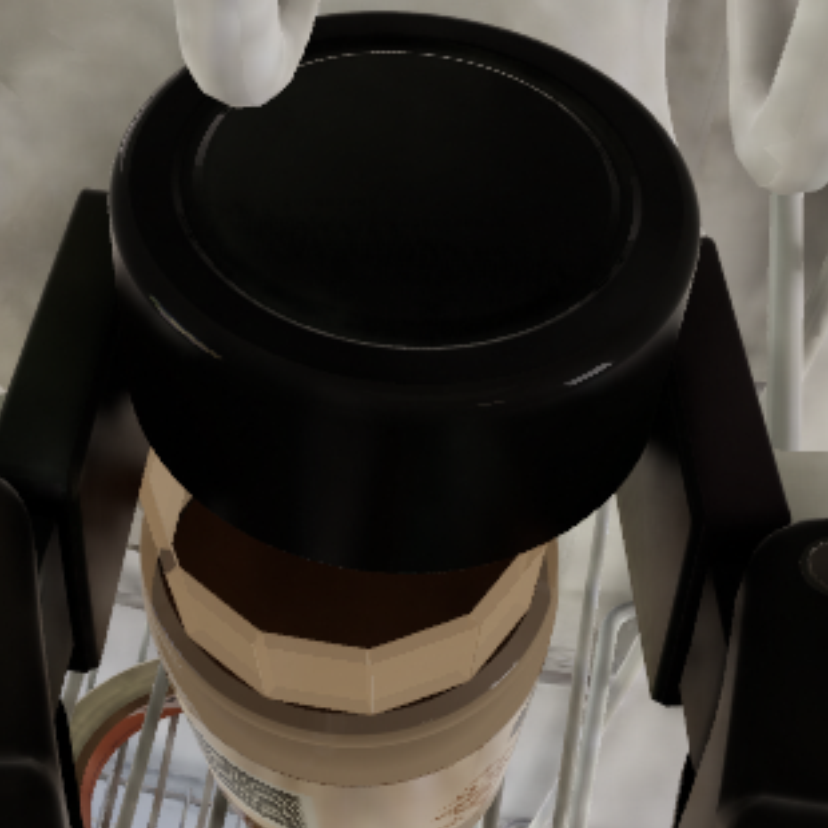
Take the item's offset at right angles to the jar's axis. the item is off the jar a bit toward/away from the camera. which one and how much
away, 3.3 mm
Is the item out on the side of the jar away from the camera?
Yes
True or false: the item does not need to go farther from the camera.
True
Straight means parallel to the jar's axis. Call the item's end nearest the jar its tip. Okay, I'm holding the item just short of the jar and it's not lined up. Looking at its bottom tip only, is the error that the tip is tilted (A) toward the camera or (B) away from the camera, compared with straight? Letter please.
A
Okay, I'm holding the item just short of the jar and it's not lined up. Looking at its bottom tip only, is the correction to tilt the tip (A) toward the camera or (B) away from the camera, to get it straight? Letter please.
B
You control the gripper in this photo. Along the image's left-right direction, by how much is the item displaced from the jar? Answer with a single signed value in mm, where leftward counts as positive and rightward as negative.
-3.8 mm
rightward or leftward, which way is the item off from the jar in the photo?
rightward
